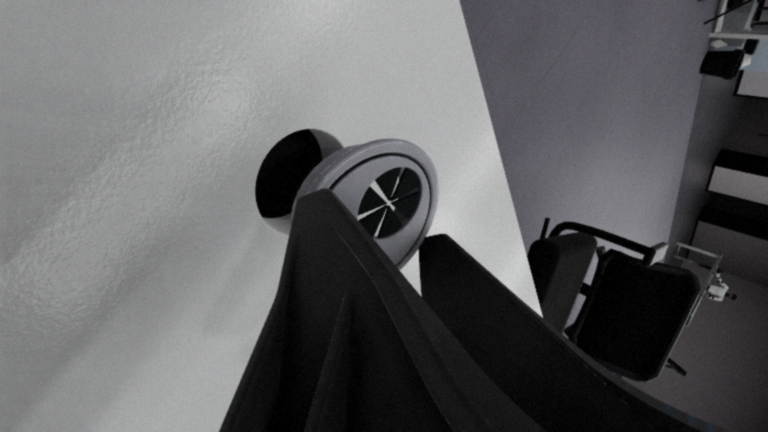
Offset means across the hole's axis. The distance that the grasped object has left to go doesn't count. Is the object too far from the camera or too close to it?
Too close to the camera, by 17.6 mm.

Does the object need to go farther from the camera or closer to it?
Farther from the camera, by 17.6 mm.

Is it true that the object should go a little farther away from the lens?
Yes

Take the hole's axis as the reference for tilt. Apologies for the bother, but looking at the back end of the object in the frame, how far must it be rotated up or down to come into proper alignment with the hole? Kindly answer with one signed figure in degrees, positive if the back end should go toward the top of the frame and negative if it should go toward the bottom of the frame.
+8.1°

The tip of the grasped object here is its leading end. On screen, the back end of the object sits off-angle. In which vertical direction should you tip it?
Up

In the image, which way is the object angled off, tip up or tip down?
Tip up
